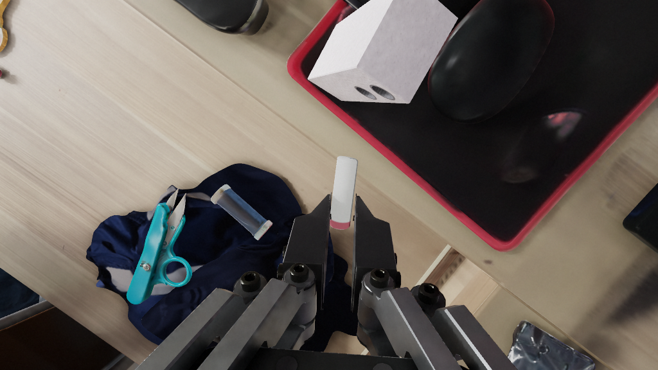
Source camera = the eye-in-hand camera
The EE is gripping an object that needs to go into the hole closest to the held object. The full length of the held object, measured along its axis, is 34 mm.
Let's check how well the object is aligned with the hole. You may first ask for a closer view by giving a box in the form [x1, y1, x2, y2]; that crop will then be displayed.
[200, 50, 420, 270]
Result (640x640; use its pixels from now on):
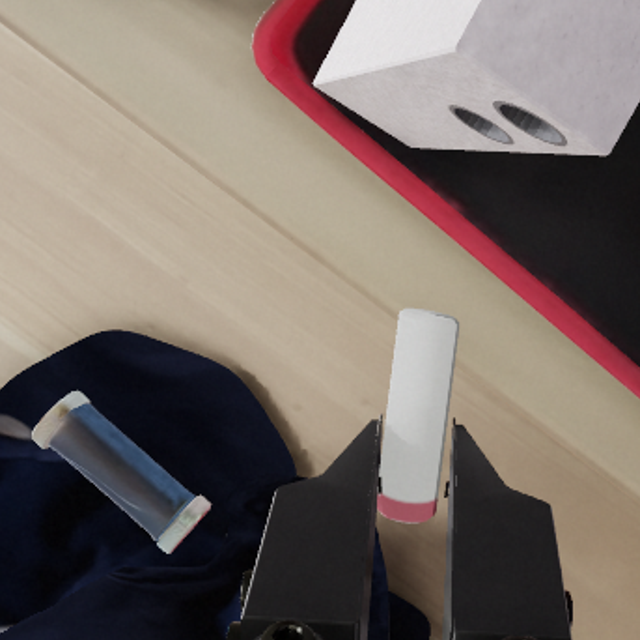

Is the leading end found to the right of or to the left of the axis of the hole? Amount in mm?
right, 0.6 mm

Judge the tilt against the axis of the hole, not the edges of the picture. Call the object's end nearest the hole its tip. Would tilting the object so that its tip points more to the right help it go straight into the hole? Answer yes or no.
yes

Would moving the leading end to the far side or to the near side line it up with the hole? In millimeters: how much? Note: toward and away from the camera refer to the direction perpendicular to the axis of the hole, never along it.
near side, 0.4 mm

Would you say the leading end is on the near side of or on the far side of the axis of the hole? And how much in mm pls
far side, 0.4 mm

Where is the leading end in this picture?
[429, 310]

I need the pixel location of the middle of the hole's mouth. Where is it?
[530, 124]

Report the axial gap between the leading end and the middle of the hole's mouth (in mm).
32.9 mm

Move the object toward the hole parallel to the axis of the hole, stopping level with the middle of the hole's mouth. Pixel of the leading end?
[532, 126]

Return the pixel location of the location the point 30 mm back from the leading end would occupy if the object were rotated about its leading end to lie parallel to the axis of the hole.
[340, 471]
